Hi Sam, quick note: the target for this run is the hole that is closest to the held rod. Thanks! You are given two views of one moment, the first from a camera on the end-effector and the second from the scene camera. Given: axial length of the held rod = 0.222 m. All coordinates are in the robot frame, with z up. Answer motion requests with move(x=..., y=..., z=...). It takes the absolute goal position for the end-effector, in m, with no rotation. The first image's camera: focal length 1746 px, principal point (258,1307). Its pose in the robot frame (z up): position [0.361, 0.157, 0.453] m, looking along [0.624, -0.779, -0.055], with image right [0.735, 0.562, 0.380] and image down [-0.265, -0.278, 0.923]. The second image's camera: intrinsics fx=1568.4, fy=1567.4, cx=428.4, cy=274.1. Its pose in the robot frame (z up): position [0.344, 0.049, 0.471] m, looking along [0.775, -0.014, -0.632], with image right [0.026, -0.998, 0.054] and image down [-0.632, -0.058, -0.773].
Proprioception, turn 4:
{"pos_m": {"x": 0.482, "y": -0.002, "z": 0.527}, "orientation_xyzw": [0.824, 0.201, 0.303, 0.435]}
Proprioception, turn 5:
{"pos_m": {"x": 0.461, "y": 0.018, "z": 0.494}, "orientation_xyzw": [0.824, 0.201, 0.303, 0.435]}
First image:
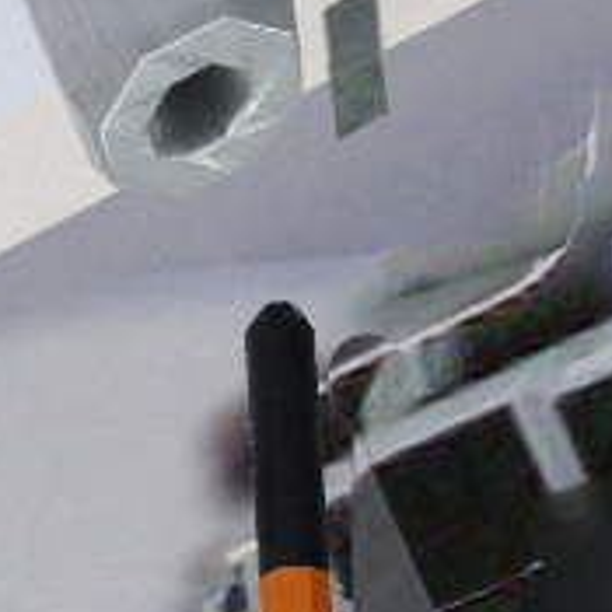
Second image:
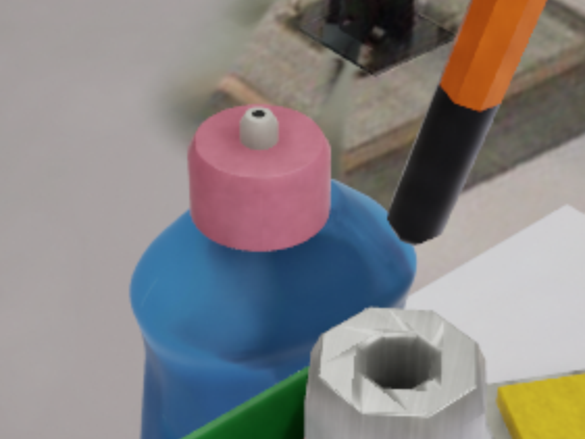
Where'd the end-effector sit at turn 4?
{"x": 0.482, "y": -0.002, "z": 0.527}
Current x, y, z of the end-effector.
{"x": 0.461, "y": 0.018, "z": 0.494}
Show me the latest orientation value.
[0.824, 0.201, 0.303, 0.435]
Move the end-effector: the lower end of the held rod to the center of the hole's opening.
move(x=0.462, y=0.019, z=0.472)
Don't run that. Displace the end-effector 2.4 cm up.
move(x=0.461, y=0.018, z=0.518)
